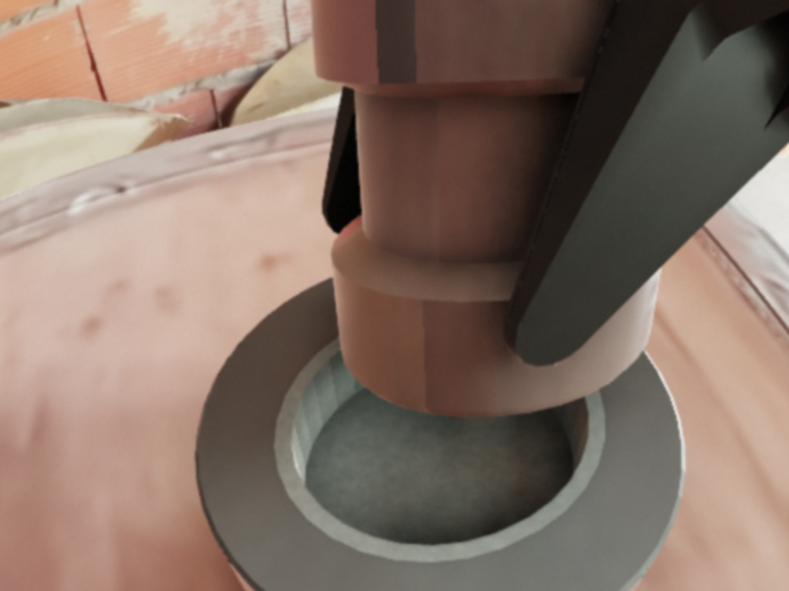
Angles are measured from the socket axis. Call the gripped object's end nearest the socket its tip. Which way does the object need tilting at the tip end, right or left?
Left

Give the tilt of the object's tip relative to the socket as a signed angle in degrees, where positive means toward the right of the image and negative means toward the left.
+8°

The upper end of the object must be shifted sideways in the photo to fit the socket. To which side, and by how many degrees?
Right, 8°

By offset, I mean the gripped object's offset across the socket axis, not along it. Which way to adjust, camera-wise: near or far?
Near.

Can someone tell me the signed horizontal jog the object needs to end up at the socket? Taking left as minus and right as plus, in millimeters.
-5.5 mm

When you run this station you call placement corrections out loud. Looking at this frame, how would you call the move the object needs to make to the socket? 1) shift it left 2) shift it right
1

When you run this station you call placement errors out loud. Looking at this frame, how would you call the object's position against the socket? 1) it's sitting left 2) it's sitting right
2

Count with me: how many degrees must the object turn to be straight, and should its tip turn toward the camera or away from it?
15 degrees, away from the camera.
